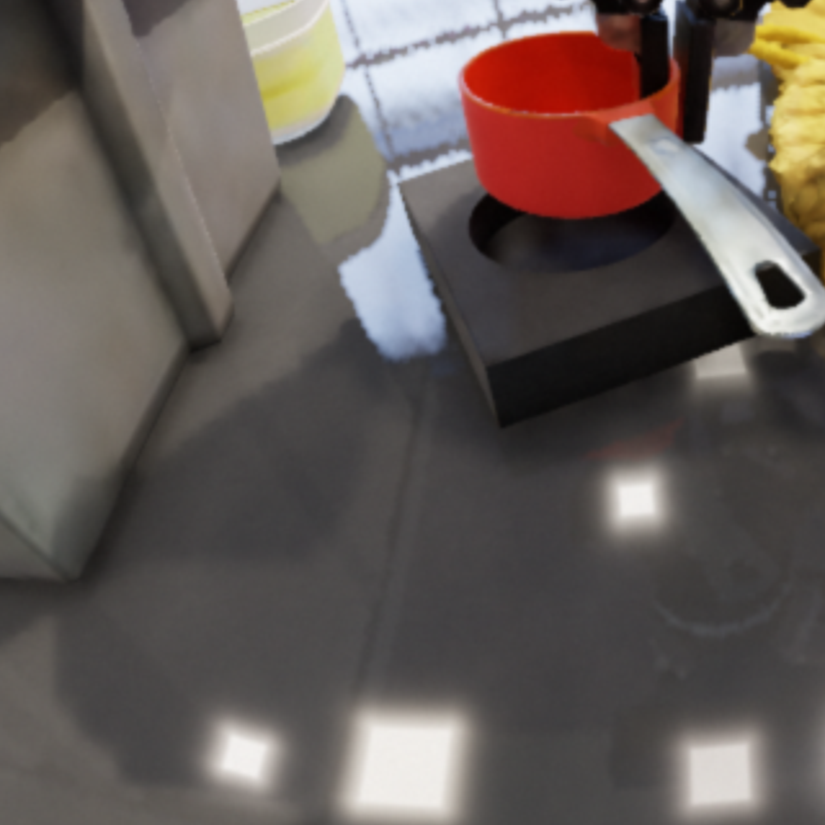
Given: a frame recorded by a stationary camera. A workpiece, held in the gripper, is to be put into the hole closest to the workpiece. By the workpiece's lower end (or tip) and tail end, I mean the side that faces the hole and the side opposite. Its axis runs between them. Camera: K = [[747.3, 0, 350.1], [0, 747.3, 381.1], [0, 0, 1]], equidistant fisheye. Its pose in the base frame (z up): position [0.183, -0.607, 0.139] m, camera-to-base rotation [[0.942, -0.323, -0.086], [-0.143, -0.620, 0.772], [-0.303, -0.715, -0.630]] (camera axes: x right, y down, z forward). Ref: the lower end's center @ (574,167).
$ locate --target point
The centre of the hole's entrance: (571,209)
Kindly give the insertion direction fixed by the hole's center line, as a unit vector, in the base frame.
[0.00, 0.00, -1.00]
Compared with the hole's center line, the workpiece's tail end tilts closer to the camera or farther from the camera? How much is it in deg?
Closer, 2 degrees
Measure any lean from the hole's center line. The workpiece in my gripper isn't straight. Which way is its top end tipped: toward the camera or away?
Toward the camera.
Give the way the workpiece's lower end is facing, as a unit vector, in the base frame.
[-0.08, 0.07, -0.99]
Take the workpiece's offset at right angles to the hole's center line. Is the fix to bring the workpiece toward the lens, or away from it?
Toward the lens, 7 mm.
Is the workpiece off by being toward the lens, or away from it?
Away from the lens, 7 mm.
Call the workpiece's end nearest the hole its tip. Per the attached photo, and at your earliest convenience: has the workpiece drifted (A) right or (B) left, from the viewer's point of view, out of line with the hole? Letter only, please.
A
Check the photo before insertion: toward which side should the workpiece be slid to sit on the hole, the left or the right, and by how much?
The left, 3 mm
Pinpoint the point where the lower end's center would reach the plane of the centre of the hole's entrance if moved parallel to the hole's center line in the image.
(579,196)
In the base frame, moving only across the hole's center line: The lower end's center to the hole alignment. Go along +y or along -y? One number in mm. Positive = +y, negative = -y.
-6
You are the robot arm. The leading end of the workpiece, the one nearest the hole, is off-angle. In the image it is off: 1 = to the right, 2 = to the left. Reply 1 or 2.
2
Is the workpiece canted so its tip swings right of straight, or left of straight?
Left
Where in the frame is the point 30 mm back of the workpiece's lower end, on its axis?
(568,75)
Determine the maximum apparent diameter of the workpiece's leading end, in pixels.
191 px
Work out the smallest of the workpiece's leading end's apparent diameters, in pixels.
97 px
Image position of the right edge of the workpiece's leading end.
(670,163)
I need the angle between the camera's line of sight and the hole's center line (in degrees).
59 degrees
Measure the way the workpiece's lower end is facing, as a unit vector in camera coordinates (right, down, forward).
[0.21, 0.70, 0.69]
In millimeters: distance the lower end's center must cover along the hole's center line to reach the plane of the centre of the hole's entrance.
10 mm
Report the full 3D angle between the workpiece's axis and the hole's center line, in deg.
6 degrees
